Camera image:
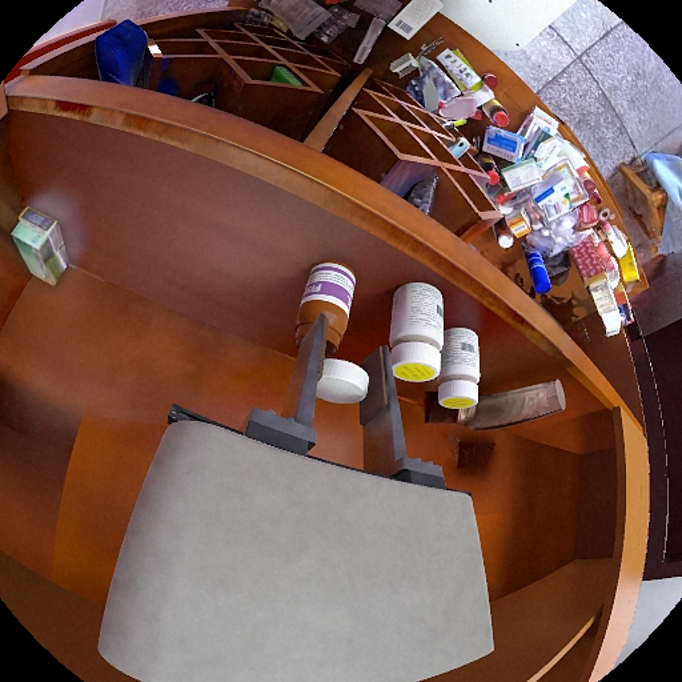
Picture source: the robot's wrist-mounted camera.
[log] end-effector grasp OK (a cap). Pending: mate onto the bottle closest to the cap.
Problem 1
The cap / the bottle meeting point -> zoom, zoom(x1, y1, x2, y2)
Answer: zoom(270, 260, 430, 420)
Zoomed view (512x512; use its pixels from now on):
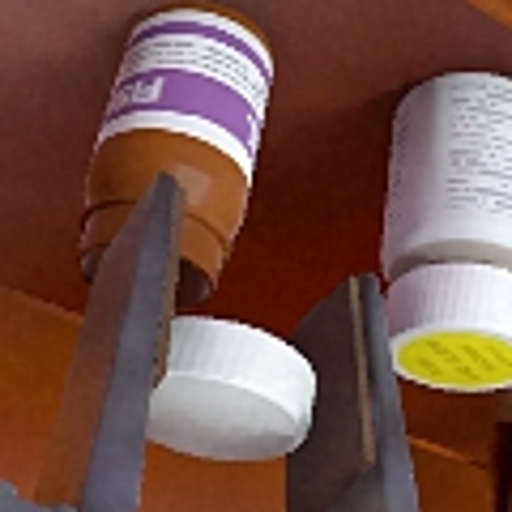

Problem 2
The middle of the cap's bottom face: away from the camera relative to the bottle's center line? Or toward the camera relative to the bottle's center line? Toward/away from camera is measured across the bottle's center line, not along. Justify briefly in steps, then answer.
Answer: Leading end at (217, 370), bottle at (144, 278)
Gap along the axis ≈ 25.1 mm
Pushed straight on, it lands at (239, 255)
Its miss has a component of 42.5 px toward the camera
Scale that way ≈ 2.24 px/mm
Offset = 42.5 / 2.24 = 19.0 mm
Answer: Toward

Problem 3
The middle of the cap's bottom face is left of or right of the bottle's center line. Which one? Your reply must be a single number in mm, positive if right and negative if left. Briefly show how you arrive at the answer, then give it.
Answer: Leading end at (217, 370), bottle at (144, 278)
Gap along the axis ≈ 25.1 mm
Pushed straight on, it lands at (239, 255)
Its miss has a component of 87.8 px right
Scale that way ≈ 4.8 px/mm
Offset = 87.8 / 4.8 = 18.3 mm
Answer: 18.3

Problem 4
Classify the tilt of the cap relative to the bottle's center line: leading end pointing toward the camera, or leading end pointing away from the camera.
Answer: Away

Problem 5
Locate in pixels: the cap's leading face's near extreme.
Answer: (233, 322)

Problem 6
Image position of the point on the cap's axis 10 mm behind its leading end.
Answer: (208, 417)

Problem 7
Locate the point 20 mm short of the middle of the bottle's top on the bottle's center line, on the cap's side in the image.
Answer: (124, 362)

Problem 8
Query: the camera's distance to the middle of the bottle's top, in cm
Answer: 20.5 cm

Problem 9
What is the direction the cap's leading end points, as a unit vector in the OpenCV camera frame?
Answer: [0.18, -0.81, 0.56]

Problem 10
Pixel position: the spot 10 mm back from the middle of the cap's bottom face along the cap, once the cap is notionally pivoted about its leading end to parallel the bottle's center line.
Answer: (208, 419)

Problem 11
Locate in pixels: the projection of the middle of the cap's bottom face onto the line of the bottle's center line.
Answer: (119, 384)
